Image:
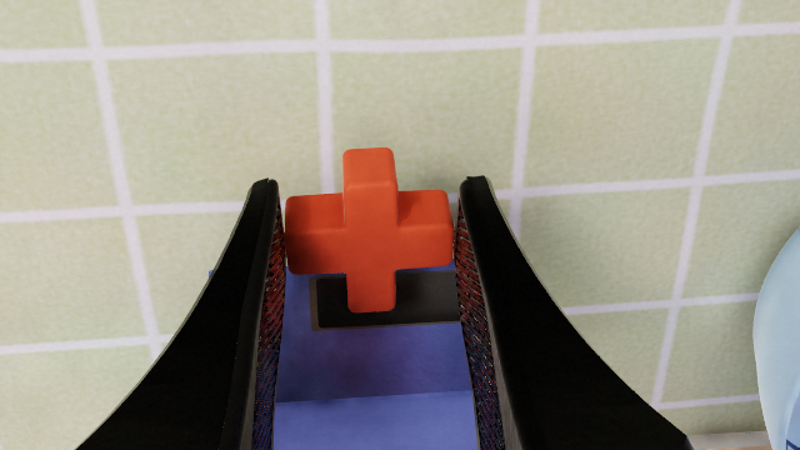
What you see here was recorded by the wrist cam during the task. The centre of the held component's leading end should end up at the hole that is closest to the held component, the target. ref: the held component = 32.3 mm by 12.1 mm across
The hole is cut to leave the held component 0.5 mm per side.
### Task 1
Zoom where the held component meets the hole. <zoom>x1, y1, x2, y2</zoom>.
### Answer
<zoom>90, 20, 510, 440</zoom>
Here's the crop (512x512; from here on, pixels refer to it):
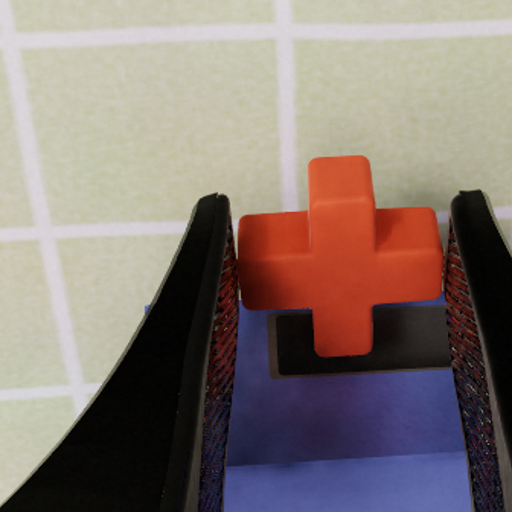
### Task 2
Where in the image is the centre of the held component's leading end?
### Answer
(342, 333)
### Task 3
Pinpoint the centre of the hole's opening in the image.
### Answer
(373, 340)
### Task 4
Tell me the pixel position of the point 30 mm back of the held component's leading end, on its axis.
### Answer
(340, 193)
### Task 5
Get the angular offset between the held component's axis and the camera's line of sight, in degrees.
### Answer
46°
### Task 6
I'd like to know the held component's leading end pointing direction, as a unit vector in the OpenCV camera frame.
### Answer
[-0.02, 0.77, 0.64]
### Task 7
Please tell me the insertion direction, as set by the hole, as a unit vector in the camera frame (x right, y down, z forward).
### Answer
[-0.05, 0.68, 0.73]
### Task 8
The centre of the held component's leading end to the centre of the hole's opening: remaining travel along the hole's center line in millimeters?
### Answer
1.4 mm
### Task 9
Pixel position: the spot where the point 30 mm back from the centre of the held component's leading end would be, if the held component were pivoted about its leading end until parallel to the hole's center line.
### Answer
(347, 210)
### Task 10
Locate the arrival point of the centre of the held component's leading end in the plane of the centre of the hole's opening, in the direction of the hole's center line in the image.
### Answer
(341, 338)
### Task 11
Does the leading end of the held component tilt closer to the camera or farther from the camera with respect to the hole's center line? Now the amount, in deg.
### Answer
Closer, 8°
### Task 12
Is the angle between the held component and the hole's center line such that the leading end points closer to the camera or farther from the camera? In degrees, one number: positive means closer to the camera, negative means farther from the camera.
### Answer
+8
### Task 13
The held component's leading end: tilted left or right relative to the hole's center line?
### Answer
Right
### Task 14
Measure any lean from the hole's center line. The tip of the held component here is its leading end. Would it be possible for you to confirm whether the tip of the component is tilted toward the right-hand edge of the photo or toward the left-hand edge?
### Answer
It is tilted toward the right-hand edge.
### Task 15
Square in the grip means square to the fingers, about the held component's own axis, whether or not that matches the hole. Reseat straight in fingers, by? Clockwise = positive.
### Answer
+2°
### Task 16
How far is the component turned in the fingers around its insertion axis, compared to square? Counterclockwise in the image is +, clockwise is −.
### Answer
2°
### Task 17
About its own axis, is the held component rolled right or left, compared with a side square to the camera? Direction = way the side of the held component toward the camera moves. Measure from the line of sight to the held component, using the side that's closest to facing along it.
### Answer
Right
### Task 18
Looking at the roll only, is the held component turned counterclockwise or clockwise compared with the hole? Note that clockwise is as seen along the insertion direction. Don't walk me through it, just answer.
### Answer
Clockwise
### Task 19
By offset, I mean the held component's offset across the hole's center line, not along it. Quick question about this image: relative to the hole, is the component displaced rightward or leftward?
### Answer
It's displaced leftward.
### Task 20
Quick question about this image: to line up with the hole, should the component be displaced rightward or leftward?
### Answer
It should be displaced rightward.
